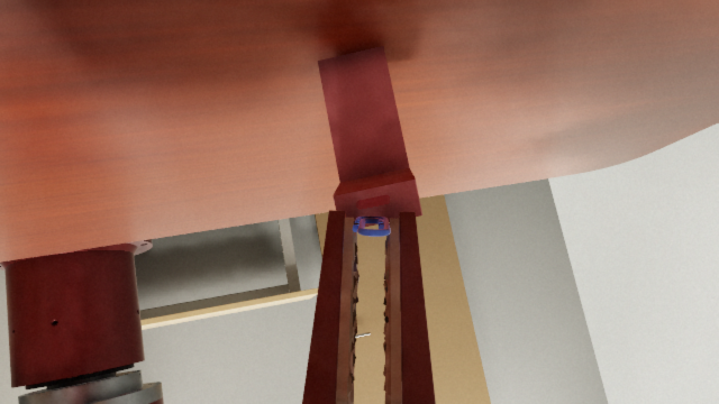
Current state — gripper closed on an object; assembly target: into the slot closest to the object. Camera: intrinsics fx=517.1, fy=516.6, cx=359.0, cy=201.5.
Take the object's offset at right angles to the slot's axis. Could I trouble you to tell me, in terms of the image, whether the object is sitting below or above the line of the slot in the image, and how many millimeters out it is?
Below, 3.5 mm

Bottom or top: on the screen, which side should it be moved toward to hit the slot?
top

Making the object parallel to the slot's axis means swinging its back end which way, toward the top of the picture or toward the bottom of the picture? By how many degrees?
Down, 6°

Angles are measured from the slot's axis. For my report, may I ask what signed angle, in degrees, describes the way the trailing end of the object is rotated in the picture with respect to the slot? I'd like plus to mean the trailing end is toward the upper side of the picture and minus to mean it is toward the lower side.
+6°

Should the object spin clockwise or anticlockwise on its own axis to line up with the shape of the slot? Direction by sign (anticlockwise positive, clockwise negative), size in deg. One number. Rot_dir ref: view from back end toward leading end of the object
13
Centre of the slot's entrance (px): (373, 202)
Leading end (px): (372, 218)
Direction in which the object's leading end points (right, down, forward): [0.03, -0.07, 1.00]

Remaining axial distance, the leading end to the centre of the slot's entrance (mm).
Unclear from nearly end-on: about 0 to 11 mm. A side view would help.
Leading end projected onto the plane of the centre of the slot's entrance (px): (372, 215)
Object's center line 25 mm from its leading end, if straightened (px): (370, 244)
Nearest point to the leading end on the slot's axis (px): (372, 204)
